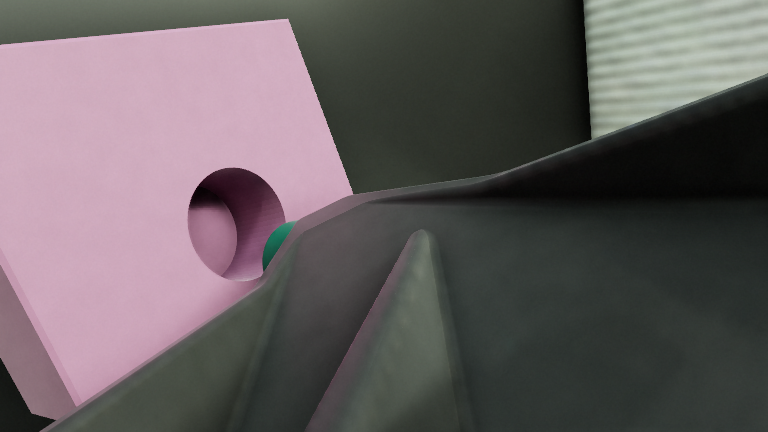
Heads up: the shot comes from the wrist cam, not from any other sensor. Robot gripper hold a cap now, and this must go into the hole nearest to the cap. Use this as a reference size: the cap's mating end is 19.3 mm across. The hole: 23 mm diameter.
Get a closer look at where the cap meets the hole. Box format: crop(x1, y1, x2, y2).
crop(80, 60, 420, 400)
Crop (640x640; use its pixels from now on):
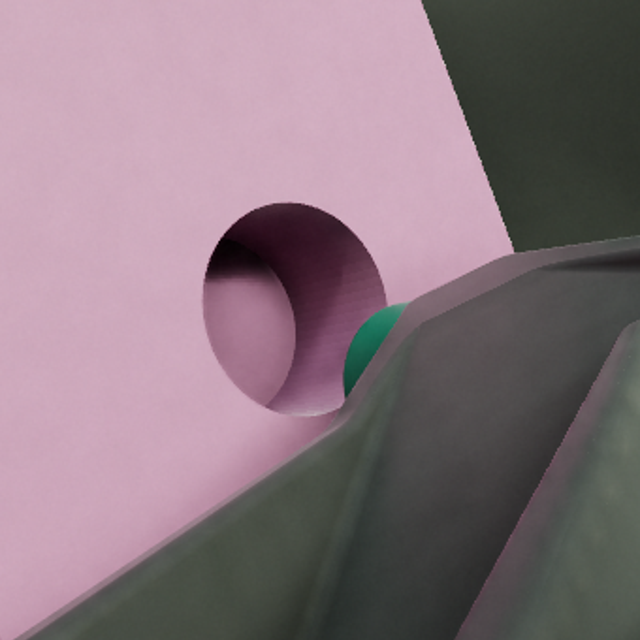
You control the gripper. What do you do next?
Tilt the cap's tail end 4° up in the image and 6° away from the camera, pivoting on its leading end. Move the cap 9.5 mm up in the image and 10.2 mm towards the camera. Then slide it straight in.
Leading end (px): [406, 378]
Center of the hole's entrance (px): [303, 308]
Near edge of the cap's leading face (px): [340, 392]
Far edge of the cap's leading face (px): [464, 365]
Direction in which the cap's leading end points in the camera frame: [-0.72, 0.07, 0.69]
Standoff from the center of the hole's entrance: 2.4 mm
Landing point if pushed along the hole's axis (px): [392, 380]
